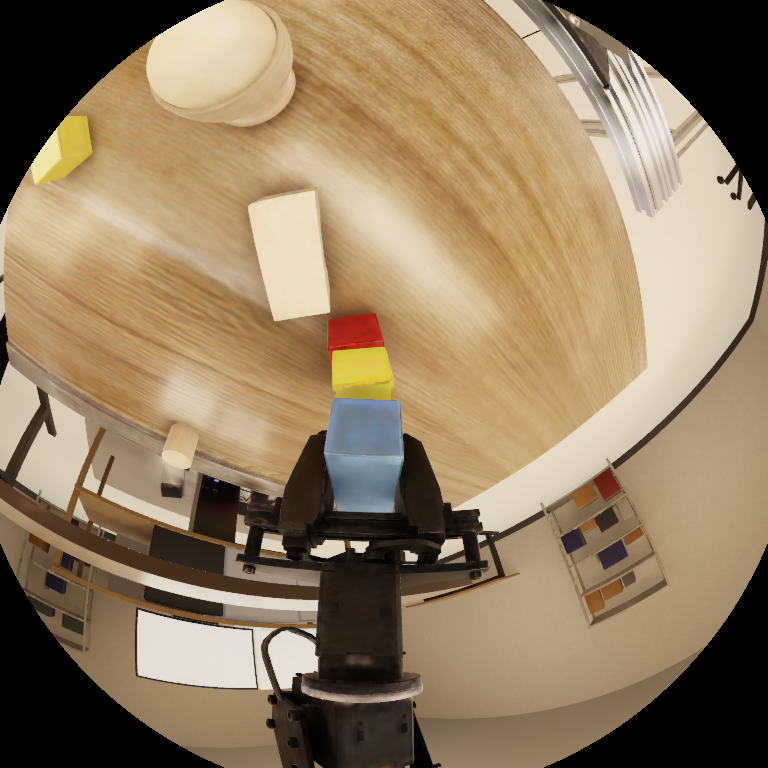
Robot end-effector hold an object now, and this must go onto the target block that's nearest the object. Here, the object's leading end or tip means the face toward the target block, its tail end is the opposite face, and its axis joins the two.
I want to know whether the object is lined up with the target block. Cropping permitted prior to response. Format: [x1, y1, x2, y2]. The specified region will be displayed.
[260, 360, 440, 540]
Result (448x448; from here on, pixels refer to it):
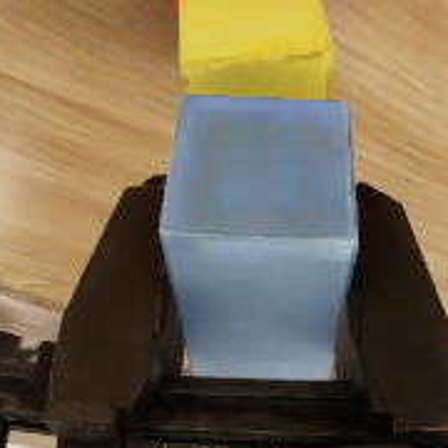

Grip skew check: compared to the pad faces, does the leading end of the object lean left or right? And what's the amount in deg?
Right, 1°

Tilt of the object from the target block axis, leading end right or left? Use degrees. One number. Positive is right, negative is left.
9

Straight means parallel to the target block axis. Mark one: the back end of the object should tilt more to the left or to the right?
right

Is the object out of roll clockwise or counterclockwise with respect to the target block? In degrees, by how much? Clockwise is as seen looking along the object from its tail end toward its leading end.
Clockwise, 1°

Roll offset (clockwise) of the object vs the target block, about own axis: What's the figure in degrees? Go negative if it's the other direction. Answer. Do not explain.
1

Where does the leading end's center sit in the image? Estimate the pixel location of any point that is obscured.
[264, 196]

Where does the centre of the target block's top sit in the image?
[259, 163]

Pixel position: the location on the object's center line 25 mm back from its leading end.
[260, 303]

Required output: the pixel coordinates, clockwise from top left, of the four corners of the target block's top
[176, 64], [336, 51], [320, 233], [201, 246]

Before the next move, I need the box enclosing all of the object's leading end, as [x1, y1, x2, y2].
[180, 92, 352, 270]

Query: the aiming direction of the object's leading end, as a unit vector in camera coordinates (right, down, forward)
[0.00, -0.68, 0.73]

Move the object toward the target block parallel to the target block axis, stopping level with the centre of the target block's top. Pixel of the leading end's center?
[259, 163]
